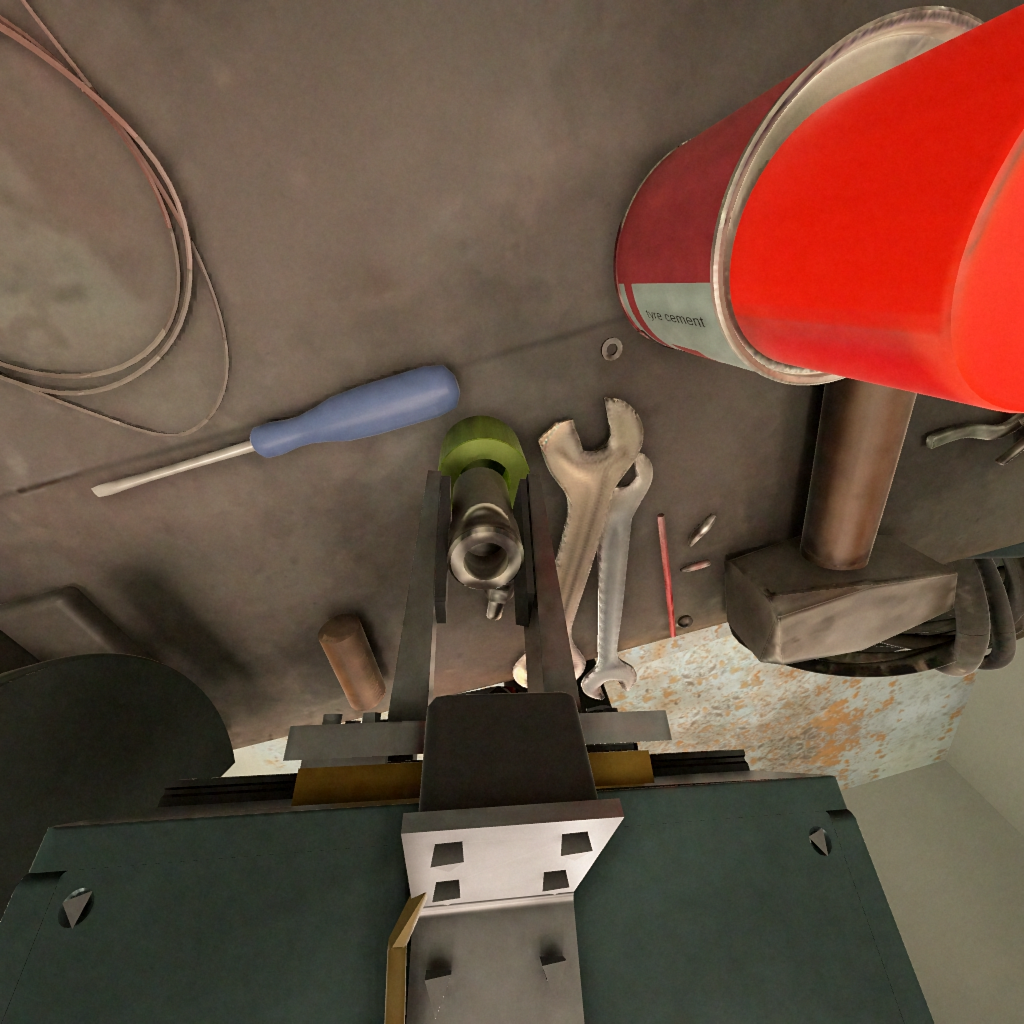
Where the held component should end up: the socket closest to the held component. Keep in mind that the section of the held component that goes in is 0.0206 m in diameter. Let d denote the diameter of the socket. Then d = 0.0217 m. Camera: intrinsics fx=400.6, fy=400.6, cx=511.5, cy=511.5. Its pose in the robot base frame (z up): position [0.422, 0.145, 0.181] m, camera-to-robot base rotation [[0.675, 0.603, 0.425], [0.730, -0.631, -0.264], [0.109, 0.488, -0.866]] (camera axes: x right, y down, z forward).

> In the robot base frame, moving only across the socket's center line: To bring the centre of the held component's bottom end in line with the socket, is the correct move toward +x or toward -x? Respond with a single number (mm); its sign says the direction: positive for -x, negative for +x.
-3.8
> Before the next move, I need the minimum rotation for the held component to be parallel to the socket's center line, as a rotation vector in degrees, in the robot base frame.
[1, 0, 0]
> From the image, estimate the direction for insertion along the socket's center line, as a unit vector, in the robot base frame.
[0.00, 0.00, -1.00]
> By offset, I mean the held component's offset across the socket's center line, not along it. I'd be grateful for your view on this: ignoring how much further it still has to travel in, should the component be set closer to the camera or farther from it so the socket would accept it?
farther
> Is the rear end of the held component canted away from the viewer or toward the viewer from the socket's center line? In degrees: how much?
Toward, 1 deg
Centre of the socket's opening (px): (484, 483)
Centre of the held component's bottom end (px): (480, 492)
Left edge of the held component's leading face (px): (453, 495)
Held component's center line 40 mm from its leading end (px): (486, 552)
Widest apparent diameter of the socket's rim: 53 px
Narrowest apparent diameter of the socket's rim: 47 px
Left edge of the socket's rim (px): (457, 486)
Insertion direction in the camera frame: [-0.11, -0.49, 0.87]
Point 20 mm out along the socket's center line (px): (487, 506)
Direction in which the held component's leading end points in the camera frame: [-0.11, -0.48, 0.87]
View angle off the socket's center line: 25 deg
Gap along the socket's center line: 14.5 mm
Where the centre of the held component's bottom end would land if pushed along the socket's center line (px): (479, 476)
